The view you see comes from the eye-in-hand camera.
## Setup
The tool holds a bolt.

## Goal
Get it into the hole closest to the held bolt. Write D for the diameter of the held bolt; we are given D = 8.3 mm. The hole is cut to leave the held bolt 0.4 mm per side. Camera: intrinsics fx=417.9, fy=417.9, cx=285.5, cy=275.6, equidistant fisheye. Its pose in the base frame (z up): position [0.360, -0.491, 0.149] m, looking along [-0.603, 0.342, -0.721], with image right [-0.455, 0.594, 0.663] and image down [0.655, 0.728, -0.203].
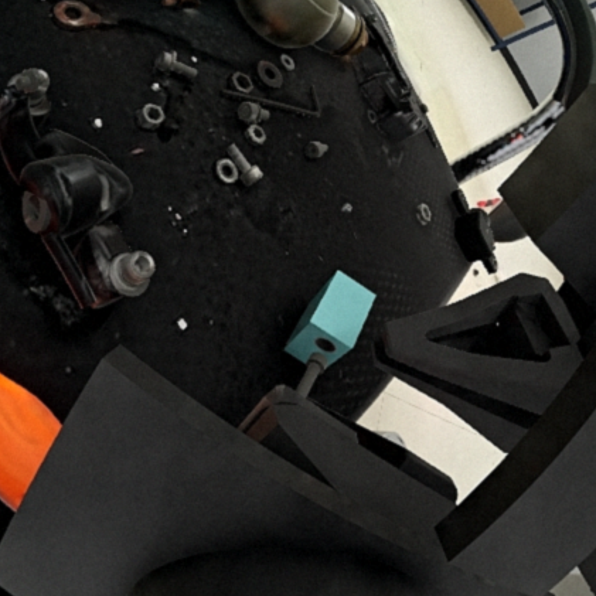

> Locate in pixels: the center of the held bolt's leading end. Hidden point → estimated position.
(319, 358)
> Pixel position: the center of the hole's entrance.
(325, 345)
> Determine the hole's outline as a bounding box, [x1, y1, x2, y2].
[315, 338, 335, 351]
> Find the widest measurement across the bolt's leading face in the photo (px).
20
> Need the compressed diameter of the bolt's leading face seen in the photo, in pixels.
13
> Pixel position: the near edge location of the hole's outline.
(327, 340)
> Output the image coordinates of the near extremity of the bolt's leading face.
(322, 352)
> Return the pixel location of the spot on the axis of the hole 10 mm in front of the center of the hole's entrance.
(315, 363)
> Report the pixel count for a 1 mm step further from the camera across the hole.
1.2
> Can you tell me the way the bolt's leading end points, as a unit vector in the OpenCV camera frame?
[0.41, -0.53, 0.74]
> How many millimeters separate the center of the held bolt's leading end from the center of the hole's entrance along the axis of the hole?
8.1 mm
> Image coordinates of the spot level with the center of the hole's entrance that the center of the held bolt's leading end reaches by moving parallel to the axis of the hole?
(327, 343)
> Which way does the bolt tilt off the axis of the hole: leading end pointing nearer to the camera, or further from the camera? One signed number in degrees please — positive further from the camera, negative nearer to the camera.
+12
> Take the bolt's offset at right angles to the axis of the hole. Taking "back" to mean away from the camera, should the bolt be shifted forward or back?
back
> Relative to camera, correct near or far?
Far
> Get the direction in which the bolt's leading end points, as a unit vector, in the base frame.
[-0.98, 0.11, -0.16]
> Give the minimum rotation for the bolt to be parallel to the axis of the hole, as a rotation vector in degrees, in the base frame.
[0, 9, 8]
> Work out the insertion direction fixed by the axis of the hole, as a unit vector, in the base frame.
[-1.00, -0.03, 0.00]
